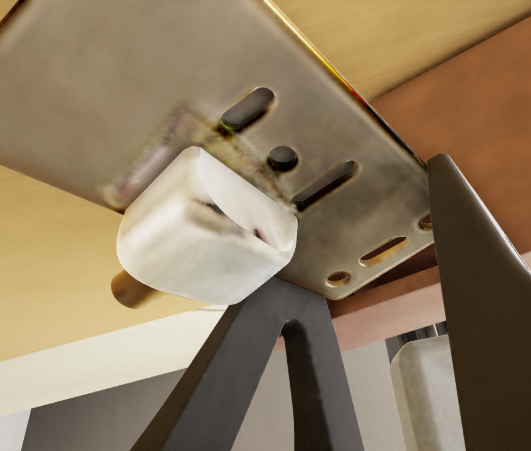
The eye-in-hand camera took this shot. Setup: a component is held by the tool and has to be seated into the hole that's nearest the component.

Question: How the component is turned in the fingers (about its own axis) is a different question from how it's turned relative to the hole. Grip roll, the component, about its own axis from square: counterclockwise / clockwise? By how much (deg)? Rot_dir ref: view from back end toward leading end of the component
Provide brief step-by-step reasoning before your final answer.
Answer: Across its leading end, its midline runs from (339, 298) to (468, 221)
Square in the fingers, that would run from (338, 292) to (470, 228)
So it's rolled about 6° counterclockwise
Answer: counterclockwise, 6 degrees
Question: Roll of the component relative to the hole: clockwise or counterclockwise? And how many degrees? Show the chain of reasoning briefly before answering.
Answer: Across its leading end, its midline runs from (339, 298) to (468, 221)
Matched to the hole, that would run from (338, 289) to (471, 230)
So it's rolled about 8° counterclockwise
Answer: counterclockwise, 8 degrees
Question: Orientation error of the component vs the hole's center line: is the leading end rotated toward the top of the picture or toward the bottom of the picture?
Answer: down
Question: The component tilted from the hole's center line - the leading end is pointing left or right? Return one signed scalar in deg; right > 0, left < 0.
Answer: 8
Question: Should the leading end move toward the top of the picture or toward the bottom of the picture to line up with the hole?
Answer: up
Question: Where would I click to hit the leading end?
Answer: (399, 262)
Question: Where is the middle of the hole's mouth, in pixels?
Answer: (405, 269)
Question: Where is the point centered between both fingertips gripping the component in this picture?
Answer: (363, 221)
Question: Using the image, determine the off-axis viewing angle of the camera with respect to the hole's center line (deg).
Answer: 29 degrees
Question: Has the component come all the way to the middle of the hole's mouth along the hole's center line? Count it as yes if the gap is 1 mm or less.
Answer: no
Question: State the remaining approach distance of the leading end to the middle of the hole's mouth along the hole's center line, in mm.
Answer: 8.2 mm
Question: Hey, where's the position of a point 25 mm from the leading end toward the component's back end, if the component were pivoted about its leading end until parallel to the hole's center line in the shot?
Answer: (337, 221)
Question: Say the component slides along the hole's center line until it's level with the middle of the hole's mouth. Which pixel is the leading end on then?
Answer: (413, 271)
